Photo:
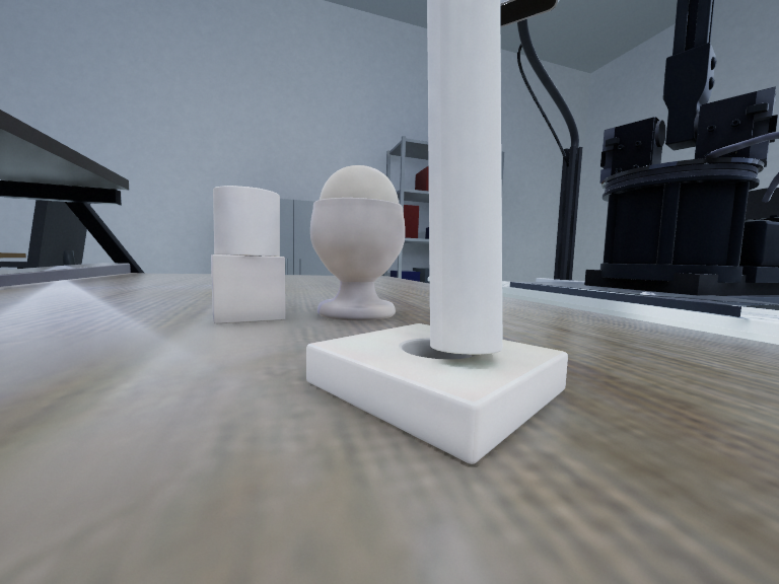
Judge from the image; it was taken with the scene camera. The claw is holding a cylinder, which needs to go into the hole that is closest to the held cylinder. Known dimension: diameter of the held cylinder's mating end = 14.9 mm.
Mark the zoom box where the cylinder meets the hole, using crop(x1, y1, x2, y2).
crop(220, 20, 660, 460)
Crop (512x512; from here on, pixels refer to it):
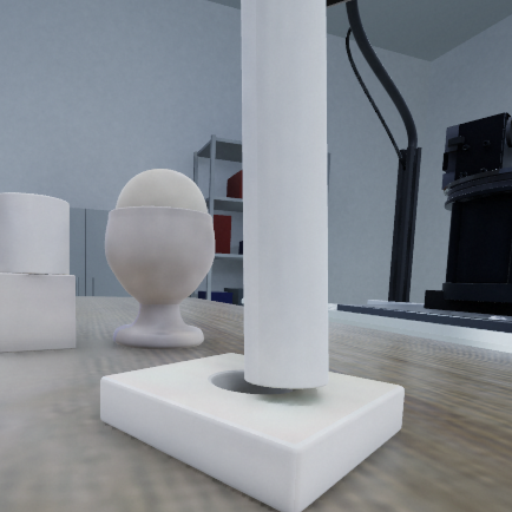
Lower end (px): (285, 380)
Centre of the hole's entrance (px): (253, 380)
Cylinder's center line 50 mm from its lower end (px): (287, 103)
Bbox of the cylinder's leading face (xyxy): [244, 374, 328, 389]
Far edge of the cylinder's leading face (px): (284, 374)
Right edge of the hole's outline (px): (297, 384)
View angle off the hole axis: 75 deg
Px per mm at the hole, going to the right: 5.0
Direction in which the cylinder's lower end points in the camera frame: [0.00, 1.00, 0.02]
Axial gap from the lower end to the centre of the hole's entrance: 2.3 mm
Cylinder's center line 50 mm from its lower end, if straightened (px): (300, 91)
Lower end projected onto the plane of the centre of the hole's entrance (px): (284, 393)
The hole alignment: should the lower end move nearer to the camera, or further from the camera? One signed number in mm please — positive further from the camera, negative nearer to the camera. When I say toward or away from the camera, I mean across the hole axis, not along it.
7.2
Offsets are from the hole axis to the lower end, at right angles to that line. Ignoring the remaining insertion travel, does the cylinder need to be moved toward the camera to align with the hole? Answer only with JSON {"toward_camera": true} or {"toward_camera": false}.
{"toward_camera": false}
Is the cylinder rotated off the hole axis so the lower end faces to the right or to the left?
Right
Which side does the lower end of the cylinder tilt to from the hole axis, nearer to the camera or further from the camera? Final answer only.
Nearer
